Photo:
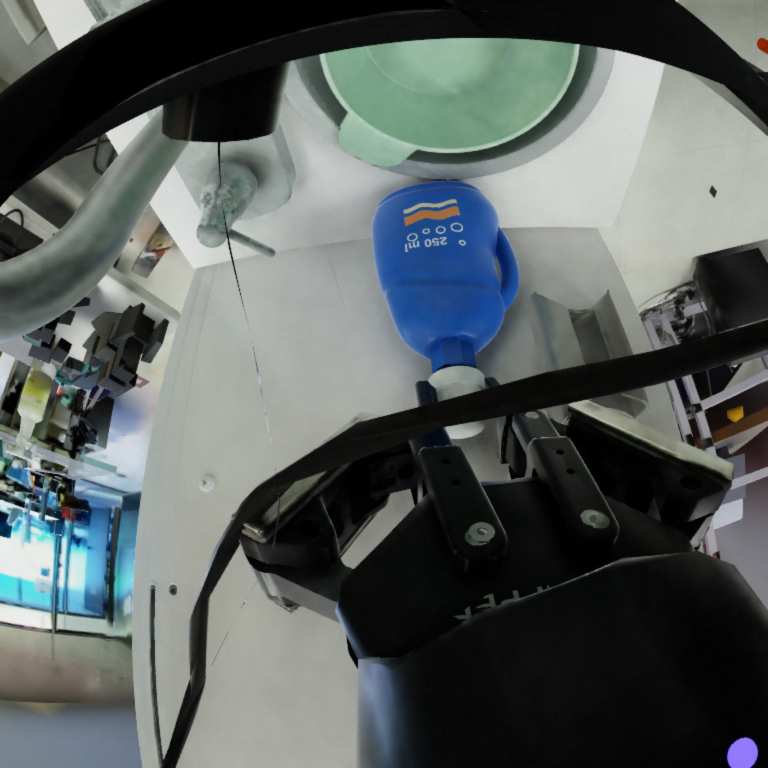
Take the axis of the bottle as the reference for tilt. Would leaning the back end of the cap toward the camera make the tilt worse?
Yes

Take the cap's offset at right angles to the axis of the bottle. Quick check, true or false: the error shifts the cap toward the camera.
False

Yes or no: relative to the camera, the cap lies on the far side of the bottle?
Yes
